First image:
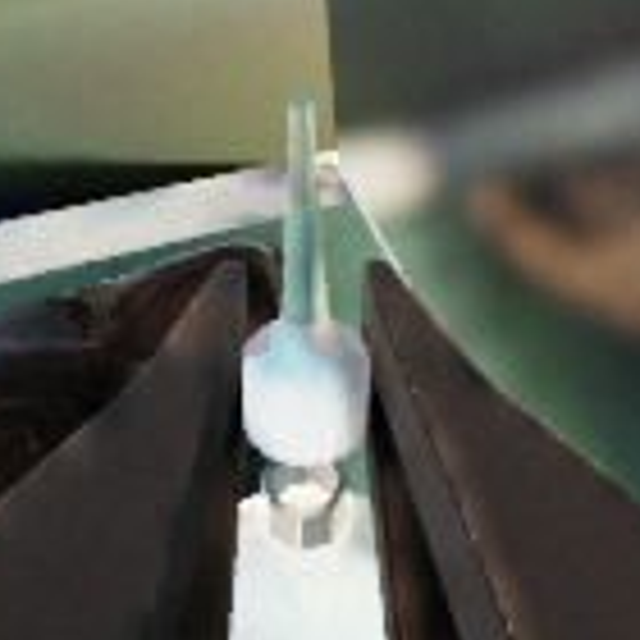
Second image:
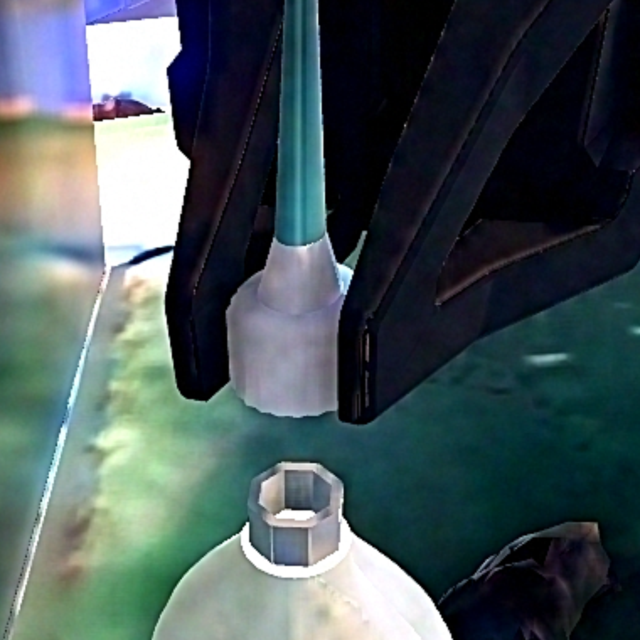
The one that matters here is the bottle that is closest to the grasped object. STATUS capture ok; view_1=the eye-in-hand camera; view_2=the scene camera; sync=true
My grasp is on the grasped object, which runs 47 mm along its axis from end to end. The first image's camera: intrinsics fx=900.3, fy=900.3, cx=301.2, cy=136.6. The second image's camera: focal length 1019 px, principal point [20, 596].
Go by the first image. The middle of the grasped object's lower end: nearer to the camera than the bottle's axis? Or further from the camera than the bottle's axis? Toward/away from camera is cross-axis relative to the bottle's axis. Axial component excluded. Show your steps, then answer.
The first image: leading end at [306, 413], bottle at [304, 479]
The second image: leading end at [299, 373], bottle at [295, 493]
Let g be the gap along the axis, d the offset away from the first image's camera, and s the offset to the right in the first image
s ≈ 0.2 mm
In the first image it looks 7.8 mm out along the axis: 0.57 g + 0.82 d = 7.8
In the second image it looks 14.1 mm out along the axis: 0.7 g - 0.67 d + 0.24 s = 14.1
Solving: g = 17.5 mm, d = -2.7 mm
Final answer: Nearer

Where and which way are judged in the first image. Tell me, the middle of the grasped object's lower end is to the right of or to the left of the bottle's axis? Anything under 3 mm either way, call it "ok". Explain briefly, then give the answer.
Leading end at [306, 413], bottle at [304, 479]
Gap along the axis ≈ 17.4 mm
Pushed straight on, it lands at [306, 496]
Its miss has a component of 1.7 px to the right
Scale that way ≈ 7.17 px/mm
Offset = 1.7 / 7.17 = 0.2 mm
Final answer: ok
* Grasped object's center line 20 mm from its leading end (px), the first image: [304, 299]
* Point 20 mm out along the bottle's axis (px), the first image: [304, 383]
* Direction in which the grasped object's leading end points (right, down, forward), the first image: [0.01, 0.83, 0.56]
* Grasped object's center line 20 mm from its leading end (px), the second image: [300, 219]
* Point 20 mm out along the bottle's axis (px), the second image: [293, 370]
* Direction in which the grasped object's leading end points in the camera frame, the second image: [0.20, 0.63, 0.75]
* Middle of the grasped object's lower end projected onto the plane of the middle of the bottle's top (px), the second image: [300, 479]
